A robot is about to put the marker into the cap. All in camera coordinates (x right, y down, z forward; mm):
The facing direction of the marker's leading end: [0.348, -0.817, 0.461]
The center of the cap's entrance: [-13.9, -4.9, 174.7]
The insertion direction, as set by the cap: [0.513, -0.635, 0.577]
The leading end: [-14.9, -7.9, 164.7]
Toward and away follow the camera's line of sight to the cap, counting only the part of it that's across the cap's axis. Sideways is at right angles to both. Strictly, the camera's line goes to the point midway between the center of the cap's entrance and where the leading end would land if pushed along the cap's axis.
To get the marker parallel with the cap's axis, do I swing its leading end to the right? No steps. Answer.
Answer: yes

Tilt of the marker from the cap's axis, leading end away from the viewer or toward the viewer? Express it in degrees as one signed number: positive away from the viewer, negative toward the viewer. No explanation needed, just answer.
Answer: -5

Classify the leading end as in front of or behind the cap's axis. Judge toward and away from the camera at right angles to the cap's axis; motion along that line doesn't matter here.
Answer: in front
